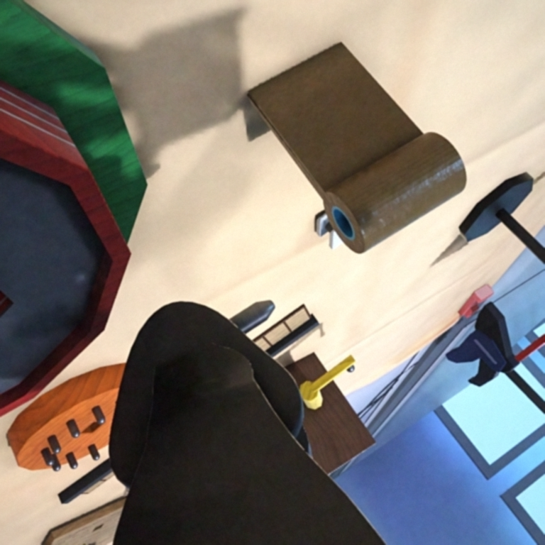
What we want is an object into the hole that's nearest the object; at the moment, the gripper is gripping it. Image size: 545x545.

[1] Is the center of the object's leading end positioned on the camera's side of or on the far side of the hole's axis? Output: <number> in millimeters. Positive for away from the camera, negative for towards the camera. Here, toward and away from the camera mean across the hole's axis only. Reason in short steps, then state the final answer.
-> Leading end at [273, 303], hole at [343, 223]
Gap along the axis ≈ 31.5 mm
Pushed straight in, it lands at [365, 246]
Its miss has a component of 6.8 px towards the camera
Scale that way ≈ 1.17 px/mm
Offset = 6.8 / 1.17 = 5.8 mm
Answer: -5.8

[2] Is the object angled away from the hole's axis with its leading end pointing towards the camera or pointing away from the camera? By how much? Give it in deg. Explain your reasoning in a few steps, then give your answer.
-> If it were straight, the object would be seen about 81° from end-on
It's seen about 80° from end-on
Its back end leans 81 - 80 = 1° towards the camera, so its leading end points away from the camera
Answer: 1° away

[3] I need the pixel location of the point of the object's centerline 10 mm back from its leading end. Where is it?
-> [243, 322]

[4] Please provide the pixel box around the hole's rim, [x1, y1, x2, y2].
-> [333, 209, 352, 237]

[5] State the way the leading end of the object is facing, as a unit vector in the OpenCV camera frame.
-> [0.83, -0.52, 0.21]

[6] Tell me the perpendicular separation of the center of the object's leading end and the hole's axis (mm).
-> 10.9
